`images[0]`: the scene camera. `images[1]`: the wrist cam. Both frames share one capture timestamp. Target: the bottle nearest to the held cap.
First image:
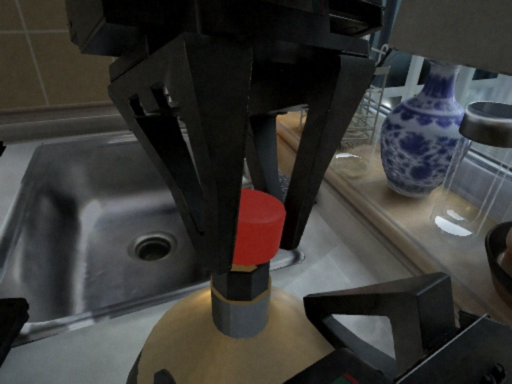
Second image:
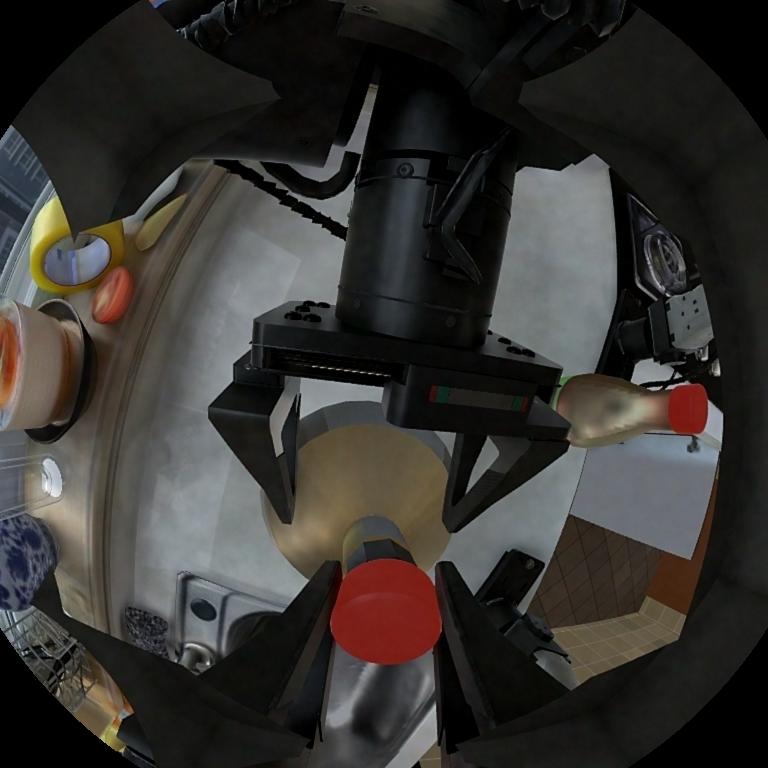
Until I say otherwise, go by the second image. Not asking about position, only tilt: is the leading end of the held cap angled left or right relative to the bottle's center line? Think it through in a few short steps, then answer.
Leading end at (387, 595)
20 mm back along its center line: (385, 633)
If it were straight, that would be at (398, 631)
The difference has a component of 13.2 px left
At about 3.58 px/mm, that's 13.2 / 3.58 = 3.7 mm
Its rear end leans asin(3.7 / 20) = 11° that way, so its leading end points right
Answer: Right
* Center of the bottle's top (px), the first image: (241, 252)
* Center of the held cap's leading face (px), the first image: (241, 244)
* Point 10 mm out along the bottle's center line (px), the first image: (241, 234)
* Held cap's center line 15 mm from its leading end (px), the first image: (245, 213)
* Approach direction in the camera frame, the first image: [-0.03, 0.84, 0.53]
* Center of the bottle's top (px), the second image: (385, 588)
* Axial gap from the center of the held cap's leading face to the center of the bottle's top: 4.6 mm
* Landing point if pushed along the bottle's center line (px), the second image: (385, 588)
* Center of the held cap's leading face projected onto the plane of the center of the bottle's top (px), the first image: (241, 252)
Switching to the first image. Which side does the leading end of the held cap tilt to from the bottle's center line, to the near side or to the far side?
Near side
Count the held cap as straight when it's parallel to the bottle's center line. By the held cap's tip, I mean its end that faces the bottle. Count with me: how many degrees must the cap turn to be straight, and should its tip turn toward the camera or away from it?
8 degrees, away from the camera.
